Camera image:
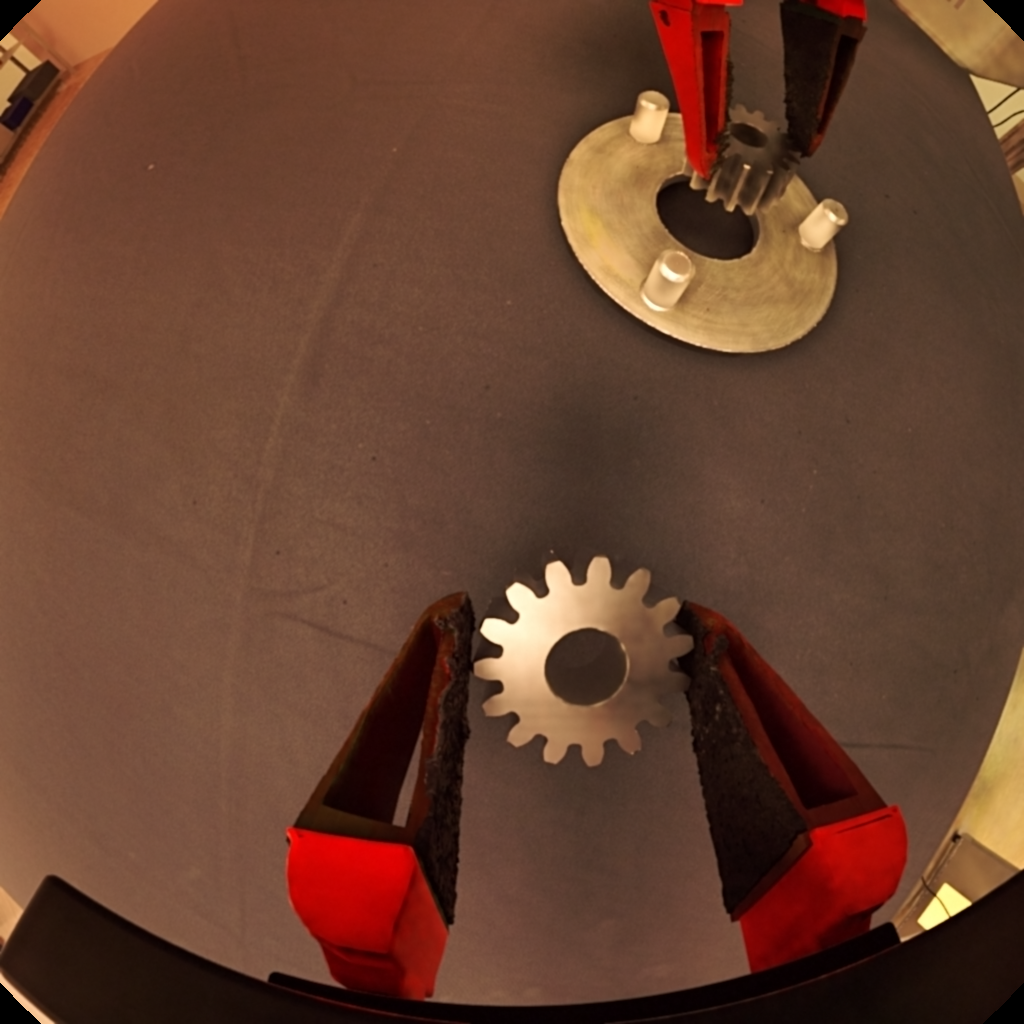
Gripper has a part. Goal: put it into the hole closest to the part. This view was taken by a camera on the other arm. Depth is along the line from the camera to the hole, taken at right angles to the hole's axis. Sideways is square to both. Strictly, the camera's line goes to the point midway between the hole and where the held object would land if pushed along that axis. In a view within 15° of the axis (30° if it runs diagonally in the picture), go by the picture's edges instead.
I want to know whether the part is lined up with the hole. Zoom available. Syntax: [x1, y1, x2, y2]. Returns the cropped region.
[610, 110, 820, 320]
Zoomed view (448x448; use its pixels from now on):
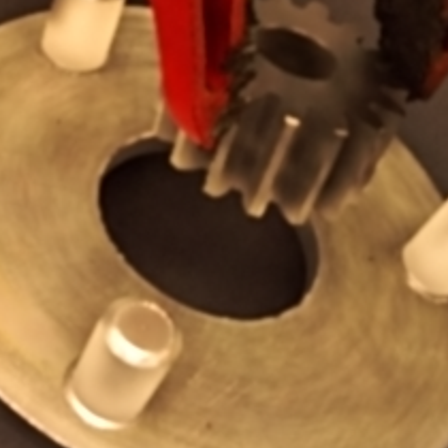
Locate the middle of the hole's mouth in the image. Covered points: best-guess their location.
[212, 220]
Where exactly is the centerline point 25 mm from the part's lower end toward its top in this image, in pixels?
[296, 52]
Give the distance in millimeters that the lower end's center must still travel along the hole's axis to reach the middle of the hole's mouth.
27.9 mm
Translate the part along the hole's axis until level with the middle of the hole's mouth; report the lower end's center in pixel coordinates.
[214, 221]
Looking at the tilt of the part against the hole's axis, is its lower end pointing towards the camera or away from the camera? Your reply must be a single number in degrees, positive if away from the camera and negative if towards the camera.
-3
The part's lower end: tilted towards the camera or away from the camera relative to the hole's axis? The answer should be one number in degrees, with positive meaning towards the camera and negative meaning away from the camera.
3
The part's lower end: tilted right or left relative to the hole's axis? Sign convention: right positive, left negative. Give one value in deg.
6
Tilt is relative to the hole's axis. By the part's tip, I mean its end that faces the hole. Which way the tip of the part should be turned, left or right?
It should be turned to the left.
